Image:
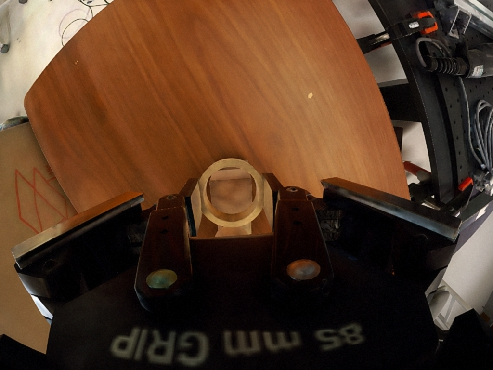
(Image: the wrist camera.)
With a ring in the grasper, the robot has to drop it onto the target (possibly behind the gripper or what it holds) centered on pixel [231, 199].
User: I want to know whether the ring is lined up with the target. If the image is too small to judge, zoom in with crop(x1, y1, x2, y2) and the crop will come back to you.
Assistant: crop(170, 120, 300, 250)
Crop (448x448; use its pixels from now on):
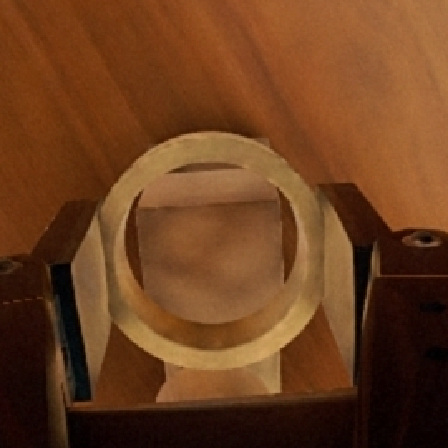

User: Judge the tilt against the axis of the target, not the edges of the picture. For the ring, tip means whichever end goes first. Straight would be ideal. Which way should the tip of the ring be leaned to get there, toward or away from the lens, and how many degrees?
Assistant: Toward the lens, 7°

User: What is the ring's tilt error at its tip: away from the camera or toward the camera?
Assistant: The tip is off by 7° away from the camera.

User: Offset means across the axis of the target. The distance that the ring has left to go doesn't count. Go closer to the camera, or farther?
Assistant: Farther.

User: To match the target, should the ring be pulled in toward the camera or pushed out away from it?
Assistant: Pushed out

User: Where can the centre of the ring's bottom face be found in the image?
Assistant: (211, 239)

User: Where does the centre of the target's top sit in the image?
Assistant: (212, 273)

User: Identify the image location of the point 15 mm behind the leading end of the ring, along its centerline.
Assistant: (211, 258)

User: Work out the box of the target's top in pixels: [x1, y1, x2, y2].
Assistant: [133, 198, 287, 342]

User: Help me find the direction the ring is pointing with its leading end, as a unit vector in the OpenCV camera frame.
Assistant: [-0.07, -0.18, 0.98]

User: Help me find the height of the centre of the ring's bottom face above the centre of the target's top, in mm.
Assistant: 5 mm

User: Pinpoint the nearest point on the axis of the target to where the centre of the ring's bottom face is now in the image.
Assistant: (212, 283)

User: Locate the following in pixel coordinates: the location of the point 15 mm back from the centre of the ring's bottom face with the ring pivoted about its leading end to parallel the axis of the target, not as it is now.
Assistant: (210, 268)

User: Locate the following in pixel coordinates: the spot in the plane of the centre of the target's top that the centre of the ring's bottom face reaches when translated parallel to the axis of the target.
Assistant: (211, 230)
